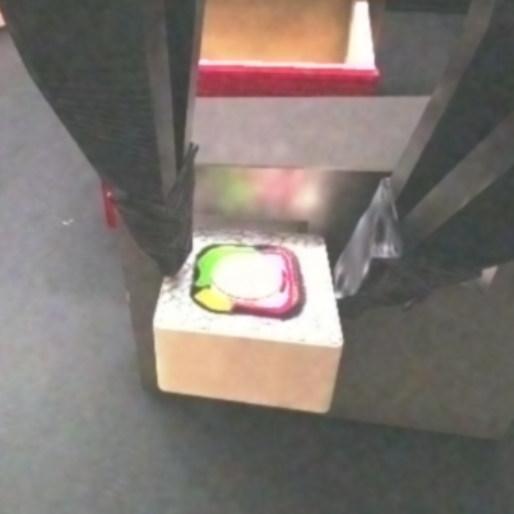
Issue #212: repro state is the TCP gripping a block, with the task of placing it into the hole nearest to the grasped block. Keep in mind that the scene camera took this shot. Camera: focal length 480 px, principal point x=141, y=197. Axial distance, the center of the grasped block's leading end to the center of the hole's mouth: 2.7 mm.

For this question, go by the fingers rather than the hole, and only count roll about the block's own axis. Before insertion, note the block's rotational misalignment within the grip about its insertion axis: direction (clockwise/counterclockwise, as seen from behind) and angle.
Counterclockwise, 9°
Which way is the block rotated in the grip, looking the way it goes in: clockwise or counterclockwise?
counterclockwise
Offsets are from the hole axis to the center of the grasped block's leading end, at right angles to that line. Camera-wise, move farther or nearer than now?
Nearer
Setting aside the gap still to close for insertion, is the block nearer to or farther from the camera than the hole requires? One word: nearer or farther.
farther
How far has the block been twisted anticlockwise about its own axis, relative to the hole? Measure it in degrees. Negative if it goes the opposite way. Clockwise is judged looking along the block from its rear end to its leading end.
-1
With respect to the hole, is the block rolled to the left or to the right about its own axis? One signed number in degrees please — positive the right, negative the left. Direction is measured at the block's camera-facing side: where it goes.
1
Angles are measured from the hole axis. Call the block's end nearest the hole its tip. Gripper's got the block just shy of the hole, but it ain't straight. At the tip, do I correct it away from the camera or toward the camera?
Toward
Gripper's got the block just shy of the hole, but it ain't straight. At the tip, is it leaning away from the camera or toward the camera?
Away
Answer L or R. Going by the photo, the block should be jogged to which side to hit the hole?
L
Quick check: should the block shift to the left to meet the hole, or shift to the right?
It should shift to the left.
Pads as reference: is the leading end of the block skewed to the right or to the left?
Left
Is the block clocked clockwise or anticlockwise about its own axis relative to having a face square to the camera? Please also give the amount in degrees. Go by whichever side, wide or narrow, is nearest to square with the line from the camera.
0°
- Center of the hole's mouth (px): x=229, y=249
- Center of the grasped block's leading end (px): x=246, y=261
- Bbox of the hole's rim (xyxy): [157, 211, 308, 286]
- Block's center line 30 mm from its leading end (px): x=241, y=347
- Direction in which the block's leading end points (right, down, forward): [0.22, -0.52, 0.83]
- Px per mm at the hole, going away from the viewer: 2.7
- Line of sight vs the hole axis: 41°
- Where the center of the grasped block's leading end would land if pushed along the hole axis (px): x=246, y=254
